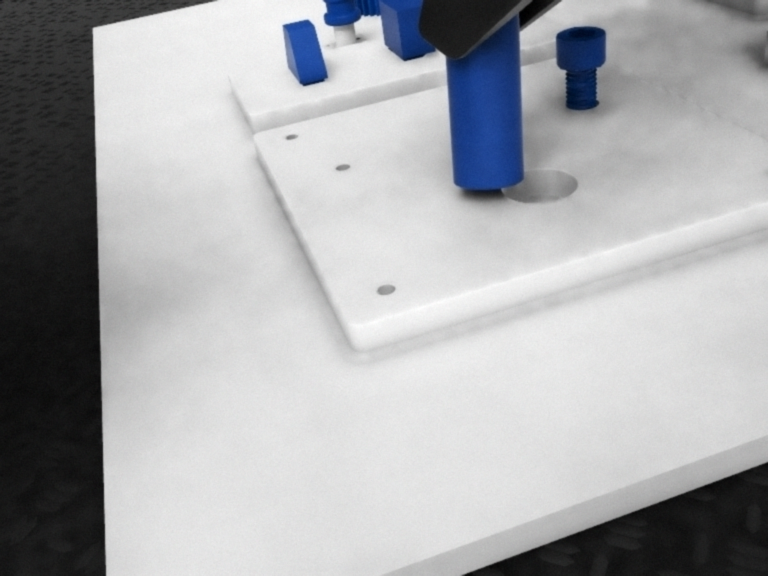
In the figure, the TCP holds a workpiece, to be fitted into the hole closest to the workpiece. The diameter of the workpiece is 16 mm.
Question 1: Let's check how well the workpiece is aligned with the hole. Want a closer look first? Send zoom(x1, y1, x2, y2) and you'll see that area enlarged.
zoom(310, 40, 590, 320)
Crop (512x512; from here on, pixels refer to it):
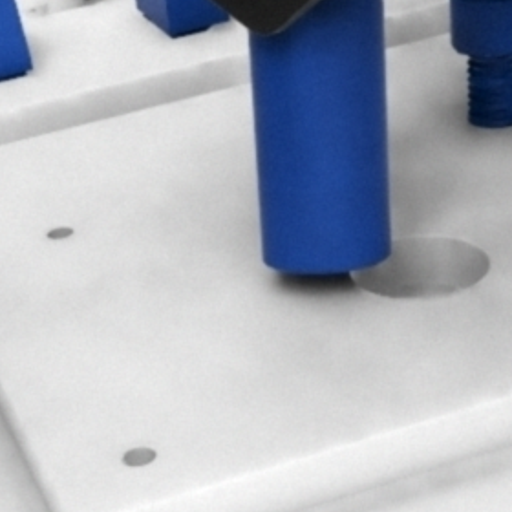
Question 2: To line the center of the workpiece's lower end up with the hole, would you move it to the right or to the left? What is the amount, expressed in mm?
11.4 mm right
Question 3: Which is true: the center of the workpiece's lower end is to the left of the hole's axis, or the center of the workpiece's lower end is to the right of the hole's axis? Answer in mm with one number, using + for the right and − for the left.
-11.4
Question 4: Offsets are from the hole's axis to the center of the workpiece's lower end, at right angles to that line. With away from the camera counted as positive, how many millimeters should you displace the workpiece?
3.2 mm
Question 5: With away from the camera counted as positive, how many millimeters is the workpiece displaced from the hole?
-3.2 mm
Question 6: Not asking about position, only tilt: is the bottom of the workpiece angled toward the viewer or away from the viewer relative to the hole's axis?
toward
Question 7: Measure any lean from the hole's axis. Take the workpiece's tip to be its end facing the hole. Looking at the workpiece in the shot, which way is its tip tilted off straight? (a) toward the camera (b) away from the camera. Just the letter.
a
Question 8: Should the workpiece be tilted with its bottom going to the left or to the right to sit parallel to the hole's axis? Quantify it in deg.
1 degree right
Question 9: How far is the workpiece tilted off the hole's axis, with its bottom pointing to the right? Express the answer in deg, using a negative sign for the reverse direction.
-1
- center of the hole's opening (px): (419, 265)
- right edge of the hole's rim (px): (489, 259)
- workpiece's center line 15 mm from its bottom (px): (321, 137)
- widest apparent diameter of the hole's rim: 139 px
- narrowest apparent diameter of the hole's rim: 62 px
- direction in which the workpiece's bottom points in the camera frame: [0.09, 0.93, 0.35]
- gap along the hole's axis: 3.5 mm
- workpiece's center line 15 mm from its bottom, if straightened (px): (318, 145)
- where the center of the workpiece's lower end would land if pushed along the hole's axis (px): (328, 283)
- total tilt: 13 degrees
